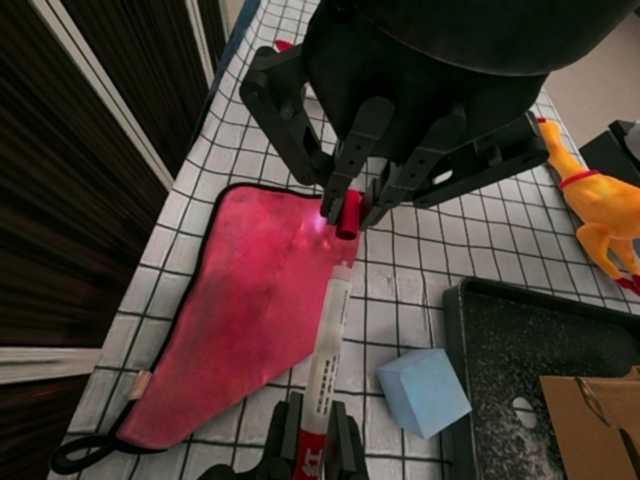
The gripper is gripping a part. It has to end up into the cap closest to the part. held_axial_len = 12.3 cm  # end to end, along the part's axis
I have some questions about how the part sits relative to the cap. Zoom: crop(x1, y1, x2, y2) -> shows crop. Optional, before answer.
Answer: crop(260, 180, 410, 330)
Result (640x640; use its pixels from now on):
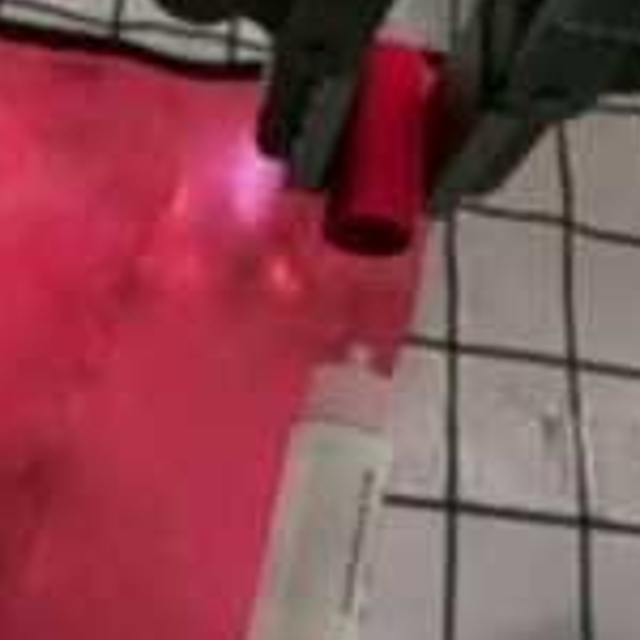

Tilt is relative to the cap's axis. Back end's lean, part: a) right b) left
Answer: b

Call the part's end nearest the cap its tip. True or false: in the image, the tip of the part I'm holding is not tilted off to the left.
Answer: True

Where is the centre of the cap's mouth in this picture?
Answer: (368, 238)

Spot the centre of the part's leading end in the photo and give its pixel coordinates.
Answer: (360, 344)

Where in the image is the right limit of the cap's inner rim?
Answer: (411, 242)

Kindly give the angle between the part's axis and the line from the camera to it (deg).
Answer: 70°

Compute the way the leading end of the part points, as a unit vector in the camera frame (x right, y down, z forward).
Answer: [0.22, -0.89, 0.41]

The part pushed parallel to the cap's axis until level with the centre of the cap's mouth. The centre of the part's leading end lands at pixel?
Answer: (370, 237)

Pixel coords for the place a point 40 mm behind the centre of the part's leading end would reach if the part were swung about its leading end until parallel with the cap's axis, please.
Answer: (334, 609)
